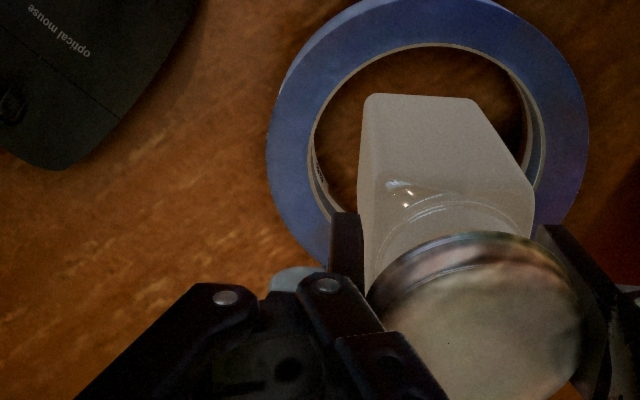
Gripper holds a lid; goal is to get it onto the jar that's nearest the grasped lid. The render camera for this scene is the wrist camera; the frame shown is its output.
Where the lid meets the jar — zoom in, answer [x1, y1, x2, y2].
[310, 70, 640, 400]
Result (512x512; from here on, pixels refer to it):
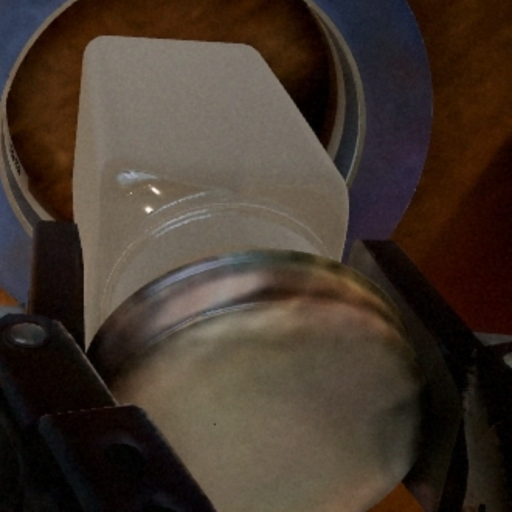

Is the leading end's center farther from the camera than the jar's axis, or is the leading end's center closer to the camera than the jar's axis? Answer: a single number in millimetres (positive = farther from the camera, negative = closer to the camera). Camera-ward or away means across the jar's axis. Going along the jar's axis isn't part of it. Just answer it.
-4.9

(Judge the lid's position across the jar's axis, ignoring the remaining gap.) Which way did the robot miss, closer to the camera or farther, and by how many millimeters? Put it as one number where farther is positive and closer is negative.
-4.9 mm

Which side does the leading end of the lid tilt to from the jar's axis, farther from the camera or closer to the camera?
Closer

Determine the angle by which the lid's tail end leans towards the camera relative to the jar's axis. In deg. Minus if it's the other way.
-9
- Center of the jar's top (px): (232, 352)
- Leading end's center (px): (243, 381)
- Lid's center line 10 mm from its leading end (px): (257, 434)
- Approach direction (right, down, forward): [0.03, -0.41, 0.91]
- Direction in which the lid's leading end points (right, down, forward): [0.00, -0.54, 0.84]
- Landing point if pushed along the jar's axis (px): (226, 325)
